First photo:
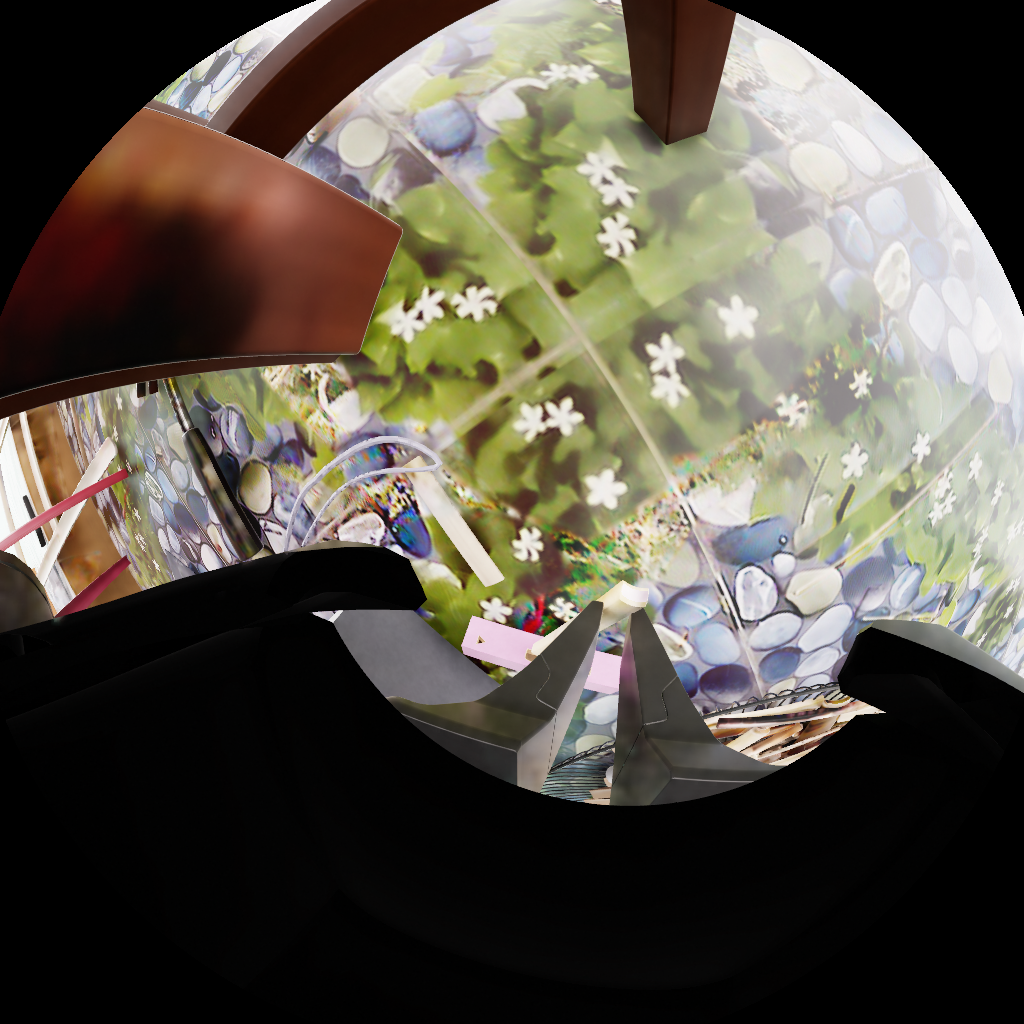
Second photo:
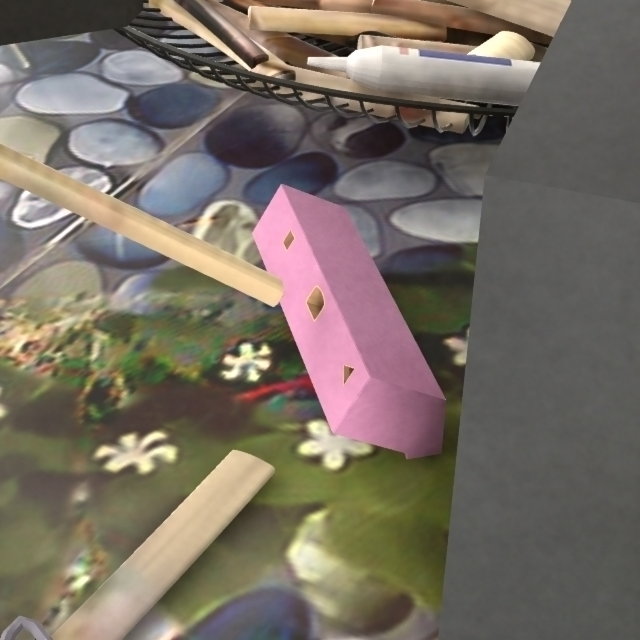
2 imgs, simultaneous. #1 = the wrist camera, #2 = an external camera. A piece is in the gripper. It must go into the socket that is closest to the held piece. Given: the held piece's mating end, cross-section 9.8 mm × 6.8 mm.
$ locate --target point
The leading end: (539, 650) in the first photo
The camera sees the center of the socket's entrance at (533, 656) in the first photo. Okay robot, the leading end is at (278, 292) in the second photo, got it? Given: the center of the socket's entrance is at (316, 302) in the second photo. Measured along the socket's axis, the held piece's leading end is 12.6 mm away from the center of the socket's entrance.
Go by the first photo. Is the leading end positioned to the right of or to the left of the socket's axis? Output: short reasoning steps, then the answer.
Leading end at (539, 650), socket at (533, 656)
Gap along the axis ≈ 12.6 mm
Pushed straight in, it lands at (536, 654)
Its miss has a component of 3.0 px to the right
Scale that way ≈ 1.53 px/mm
Offset = 3.0 / 1.53 = 2.0 mm
=> Right
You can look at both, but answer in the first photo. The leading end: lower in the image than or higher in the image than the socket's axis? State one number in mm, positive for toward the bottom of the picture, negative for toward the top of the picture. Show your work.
Leading end at (539, 650), socket at (533, 656)
Gap along the axis ≈ 12.6 mm
Pushed straight in, it lands at (536, 654)
Its miss has a component of 1.6 px toward the top of the picture
Scale that way ≈ 1.47 px/mm
Offset = 1.6 / 1.47 = 1.1 mm
=> -1.1
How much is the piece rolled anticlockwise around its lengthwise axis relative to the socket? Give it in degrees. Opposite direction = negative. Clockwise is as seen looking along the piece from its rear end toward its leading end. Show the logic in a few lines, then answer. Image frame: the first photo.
Across its leading end, its midline runs from (531, 648) to (546, 653)
Matched to the socket, that would run from (531, 648) to (546, 653)
So it's rolled about 0°
=> 0
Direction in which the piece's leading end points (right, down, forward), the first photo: [-0.14, 0.46, 0.88]
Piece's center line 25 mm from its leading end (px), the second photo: (211, 260)
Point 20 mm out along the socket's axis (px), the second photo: (262, 284)
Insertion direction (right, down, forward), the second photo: [0.83, 0.27, 0.48]
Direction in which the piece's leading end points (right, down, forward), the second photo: [0.81, 0.38, 0.44]
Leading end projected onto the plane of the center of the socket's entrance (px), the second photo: (312, 303)
